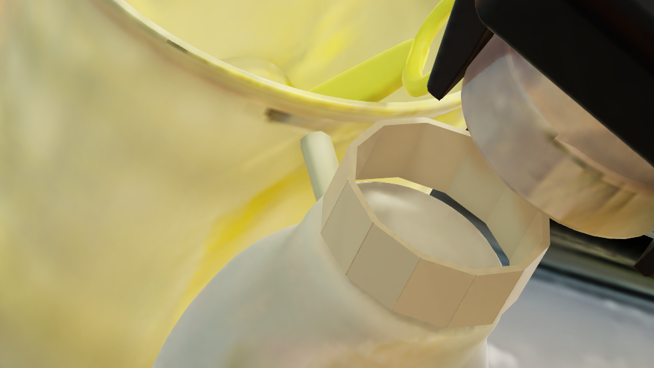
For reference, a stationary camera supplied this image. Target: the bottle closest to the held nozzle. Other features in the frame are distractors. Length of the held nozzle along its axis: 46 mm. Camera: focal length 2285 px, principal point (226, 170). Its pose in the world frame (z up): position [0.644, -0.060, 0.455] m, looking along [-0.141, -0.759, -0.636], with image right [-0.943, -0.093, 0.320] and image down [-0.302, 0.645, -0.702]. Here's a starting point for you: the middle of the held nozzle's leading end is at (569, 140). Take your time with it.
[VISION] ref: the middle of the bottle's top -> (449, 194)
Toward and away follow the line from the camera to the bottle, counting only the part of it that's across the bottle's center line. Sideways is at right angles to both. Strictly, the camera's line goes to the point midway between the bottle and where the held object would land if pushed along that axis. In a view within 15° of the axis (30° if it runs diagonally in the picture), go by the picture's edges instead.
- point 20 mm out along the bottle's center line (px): (494, 112)
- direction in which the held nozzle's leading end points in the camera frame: [-0.38, 0.57, 0.73]
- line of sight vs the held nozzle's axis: 49.0 degrees
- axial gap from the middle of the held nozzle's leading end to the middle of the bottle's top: 15 mm
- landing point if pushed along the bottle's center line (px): (535, 198)
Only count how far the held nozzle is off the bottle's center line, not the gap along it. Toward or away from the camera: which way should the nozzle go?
Toward the camera
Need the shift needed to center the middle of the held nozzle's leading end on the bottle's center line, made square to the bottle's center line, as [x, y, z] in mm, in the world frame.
[16.4, 6.3, 0.0]
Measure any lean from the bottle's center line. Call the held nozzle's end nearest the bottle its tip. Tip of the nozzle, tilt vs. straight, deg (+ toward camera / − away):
-6.6°
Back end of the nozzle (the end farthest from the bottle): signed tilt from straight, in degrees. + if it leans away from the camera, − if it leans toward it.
-6.6°
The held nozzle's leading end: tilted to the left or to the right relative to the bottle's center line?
left
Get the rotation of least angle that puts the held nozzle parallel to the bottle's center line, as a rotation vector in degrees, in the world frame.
[9, 5, 0]
